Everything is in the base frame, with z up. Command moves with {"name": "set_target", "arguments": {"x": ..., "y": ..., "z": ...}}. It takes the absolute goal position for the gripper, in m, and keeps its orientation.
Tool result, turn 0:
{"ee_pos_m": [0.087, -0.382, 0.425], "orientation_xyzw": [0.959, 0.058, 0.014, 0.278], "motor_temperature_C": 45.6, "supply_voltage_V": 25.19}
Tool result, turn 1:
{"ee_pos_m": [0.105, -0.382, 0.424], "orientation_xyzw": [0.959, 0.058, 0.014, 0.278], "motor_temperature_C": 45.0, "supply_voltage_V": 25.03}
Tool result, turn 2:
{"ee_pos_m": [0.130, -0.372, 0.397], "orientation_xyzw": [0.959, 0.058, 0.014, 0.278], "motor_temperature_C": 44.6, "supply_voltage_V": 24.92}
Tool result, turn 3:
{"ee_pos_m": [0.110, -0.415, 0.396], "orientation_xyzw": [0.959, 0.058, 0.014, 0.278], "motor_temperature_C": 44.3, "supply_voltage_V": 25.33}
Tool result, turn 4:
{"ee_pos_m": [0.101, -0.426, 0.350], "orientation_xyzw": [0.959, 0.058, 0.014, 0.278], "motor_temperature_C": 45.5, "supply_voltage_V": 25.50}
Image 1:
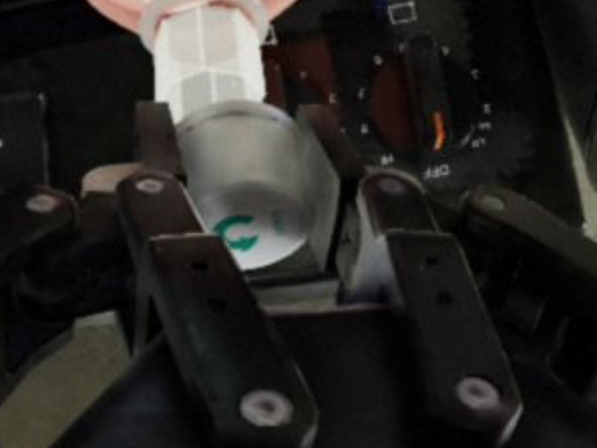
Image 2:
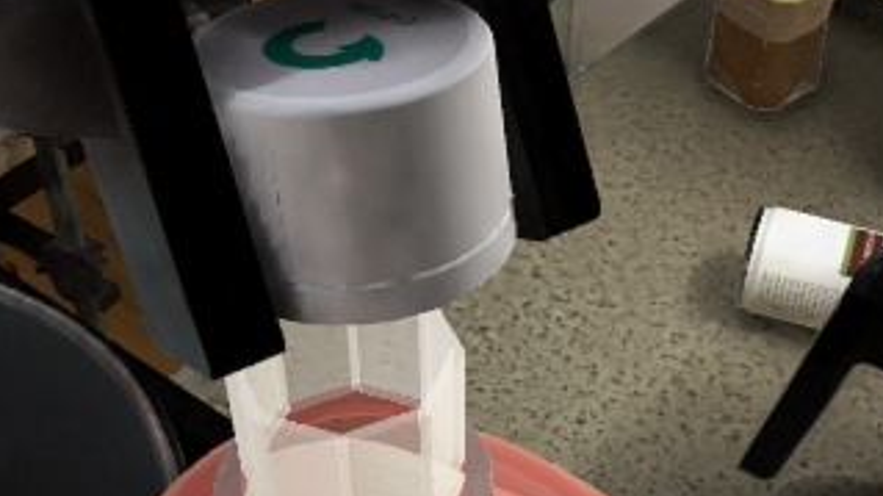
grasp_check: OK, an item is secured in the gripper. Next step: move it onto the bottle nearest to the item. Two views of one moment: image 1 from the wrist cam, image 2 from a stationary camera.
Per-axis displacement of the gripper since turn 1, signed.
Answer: [-0.004, -0.044, -0.074]

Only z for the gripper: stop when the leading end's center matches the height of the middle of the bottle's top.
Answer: {"name": "set_target", "arguments": {"x": 0.101, "y": -0.426, "z": 0.336}}

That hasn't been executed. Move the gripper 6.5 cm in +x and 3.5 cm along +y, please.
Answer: {"name": "set_target", "arguments": {"x": 0.166, "y": -0.391, "z": 0.350}}
